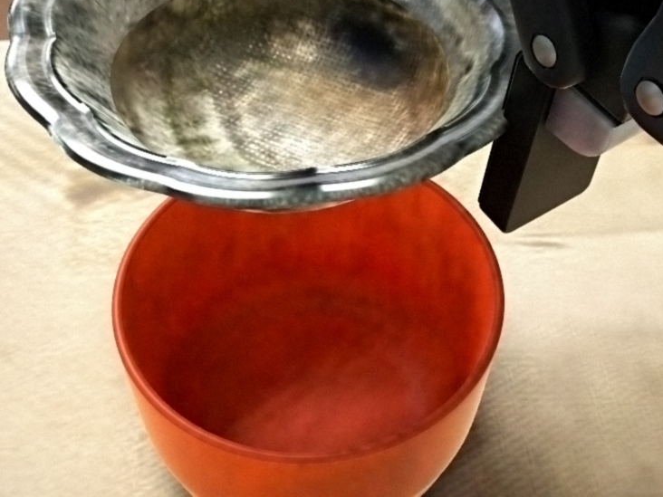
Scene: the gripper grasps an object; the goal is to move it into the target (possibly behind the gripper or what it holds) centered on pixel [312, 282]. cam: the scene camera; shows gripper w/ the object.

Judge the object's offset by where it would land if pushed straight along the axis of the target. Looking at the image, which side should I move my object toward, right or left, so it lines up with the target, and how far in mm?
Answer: Right, 5.0 mm
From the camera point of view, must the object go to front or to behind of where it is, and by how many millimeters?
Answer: To front, 20.4 mm
